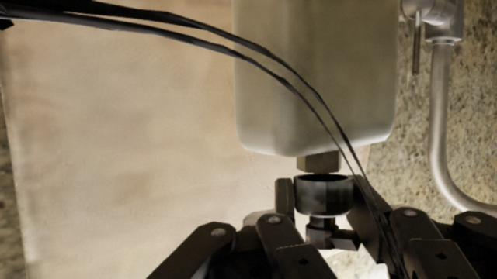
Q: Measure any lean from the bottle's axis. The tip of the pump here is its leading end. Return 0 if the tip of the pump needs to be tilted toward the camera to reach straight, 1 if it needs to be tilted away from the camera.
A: 0
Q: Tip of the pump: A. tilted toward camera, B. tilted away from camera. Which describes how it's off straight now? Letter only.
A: B
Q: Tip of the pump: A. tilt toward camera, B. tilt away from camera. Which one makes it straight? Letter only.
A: A
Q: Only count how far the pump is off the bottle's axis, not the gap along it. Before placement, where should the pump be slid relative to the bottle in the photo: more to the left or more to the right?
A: It should be slid more to the left.
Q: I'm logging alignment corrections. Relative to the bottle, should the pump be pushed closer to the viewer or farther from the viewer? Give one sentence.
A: It should be pushed farther from the viewer.
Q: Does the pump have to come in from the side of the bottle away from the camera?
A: No
